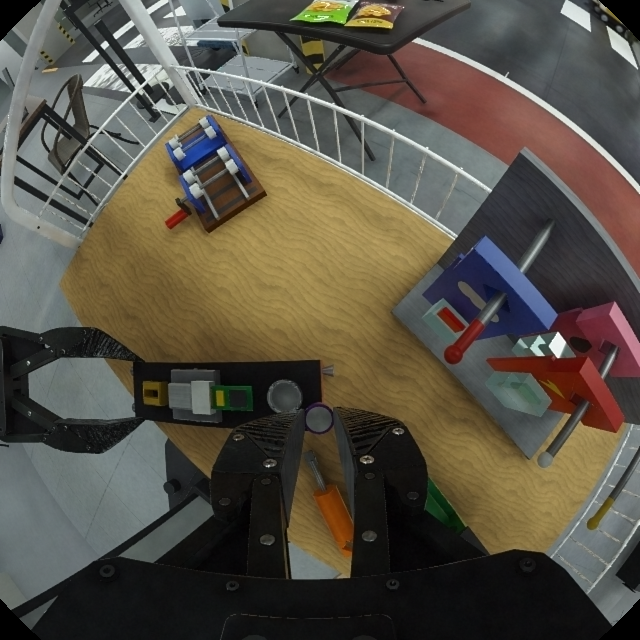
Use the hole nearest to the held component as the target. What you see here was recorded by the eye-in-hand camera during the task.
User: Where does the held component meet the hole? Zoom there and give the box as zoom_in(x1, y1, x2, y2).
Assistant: zoom_in(260, 320, 420, 480)
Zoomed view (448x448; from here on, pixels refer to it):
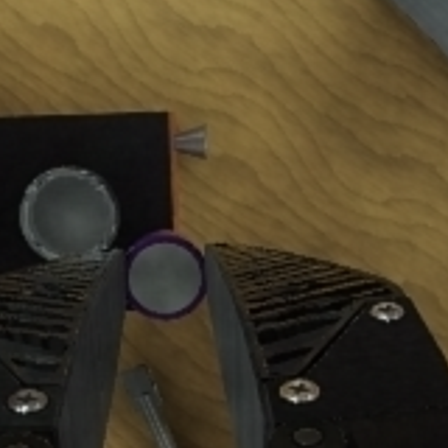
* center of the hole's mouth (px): (66, 217)
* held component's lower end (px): (165, 271)
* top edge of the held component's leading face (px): (165, 230)
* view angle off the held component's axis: 8°
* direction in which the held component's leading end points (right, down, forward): [0.01, 0.19, 0.98]
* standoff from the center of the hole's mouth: 12 mm
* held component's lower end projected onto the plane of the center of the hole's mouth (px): (171, 261)
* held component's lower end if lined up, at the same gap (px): (54, 223)
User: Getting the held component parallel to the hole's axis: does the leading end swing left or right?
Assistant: right
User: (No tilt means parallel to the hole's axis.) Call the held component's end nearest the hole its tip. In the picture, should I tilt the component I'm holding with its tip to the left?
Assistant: No
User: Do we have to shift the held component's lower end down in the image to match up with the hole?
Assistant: no
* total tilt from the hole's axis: 7°
